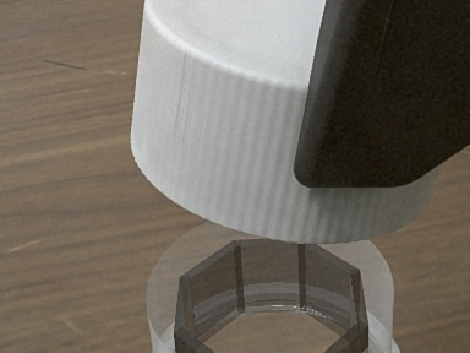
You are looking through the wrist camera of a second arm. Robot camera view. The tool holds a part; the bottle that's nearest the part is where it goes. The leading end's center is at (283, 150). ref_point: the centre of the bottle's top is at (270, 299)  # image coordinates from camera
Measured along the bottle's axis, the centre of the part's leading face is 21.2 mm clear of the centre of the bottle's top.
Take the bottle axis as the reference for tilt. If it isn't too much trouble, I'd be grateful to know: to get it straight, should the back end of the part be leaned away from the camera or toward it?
Toward
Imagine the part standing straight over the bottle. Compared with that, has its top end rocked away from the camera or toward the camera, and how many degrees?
Away from the camera, 3 degrees.
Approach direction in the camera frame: [0.04, 0.88, 0.47]
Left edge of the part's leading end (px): (131, 131)
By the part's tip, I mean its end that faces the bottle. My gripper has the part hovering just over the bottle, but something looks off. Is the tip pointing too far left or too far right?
Too far left.
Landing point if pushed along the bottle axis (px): (287, 284)
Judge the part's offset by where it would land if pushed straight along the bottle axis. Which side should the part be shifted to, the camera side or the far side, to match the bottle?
The camera side, 2.7 mm.
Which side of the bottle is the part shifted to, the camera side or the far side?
The far side, 2.7 mm.
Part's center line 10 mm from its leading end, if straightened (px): (281, 79)
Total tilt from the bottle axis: 11 deg
